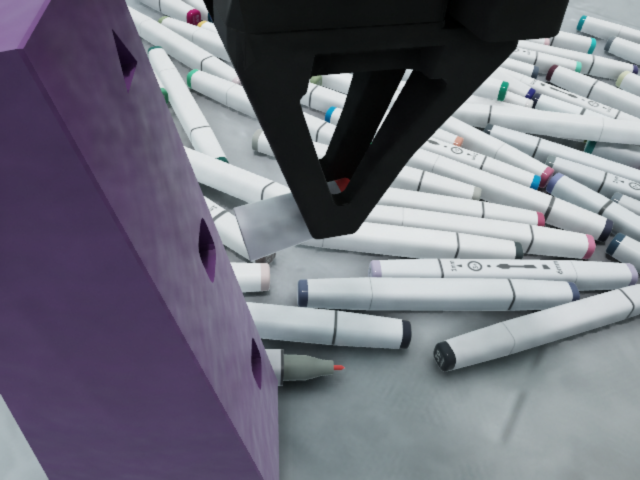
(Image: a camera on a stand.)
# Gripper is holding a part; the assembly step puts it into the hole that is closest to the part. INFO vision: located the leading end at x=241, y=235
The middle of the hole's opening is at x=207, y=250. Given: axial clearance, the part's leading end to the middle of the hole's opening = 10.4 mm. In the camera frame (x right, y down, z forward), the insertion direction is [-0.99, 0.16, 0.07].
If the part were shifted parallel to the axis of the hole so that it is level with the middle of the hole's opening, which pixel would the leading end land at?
x=208, y=240
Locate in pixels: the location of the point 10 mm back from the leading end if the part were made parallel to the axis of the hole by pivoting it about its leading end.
x=273, y=229
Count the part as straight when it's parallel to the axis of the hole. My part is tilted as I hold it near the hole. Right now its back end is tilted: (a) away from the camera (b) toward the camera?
a
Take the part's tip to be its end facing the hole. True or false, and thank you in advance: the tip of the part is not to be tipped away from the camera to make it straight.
False
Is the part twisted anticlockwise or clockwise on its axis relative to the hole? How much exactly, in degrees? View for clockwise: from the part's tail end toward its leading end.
5° anticlockwise
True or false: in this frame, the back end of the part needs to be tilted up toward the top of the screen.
False
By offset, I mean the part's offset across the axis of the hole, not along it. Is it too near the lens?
No
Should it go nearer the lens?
Yes
